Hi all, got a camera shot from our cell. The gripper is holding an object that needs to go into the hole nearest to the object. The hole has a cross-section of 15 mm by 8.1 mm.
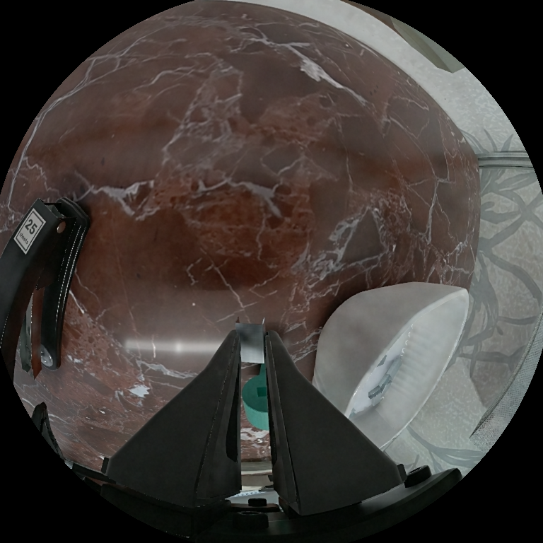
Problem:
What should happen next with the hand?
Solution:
Twist the object 10 deg counterclockwise, as seen from its rear end. Move the object 7 mm right and 5 mm to the far side. Then guide it straight in.

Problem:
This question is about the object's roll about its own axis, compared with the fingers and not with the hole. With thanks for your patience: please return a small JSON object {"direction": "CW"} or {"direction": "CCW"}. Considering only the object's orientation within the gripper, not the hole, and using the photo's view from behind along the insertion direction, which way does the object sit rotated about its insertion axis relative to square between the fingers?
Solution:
{"direction": "CW"}

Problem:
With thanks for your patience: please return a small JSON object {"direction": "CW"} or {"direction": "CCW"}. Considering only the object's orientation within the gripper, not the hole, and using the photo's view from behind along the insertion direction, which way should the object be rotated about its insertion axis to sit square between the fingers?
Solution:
{"direction": "CCW"}

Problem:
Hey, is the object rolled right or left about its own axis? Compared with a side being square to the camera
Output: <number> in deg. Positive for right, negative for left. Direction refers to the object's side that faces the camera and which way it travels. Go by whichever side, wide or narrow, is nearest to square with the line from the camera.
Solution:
-14
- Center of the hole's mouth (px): (268, 391)
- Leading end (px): (253, 358)
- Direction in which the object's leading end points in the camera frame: [0.02, 0.96, 0.26]
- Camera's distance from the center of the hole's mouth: 13.1 cm
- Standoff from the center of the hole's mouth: 34 mm
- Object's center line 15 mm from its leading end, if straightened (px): (250, 335)
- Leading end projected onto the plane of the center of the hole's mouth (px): (258, 398)
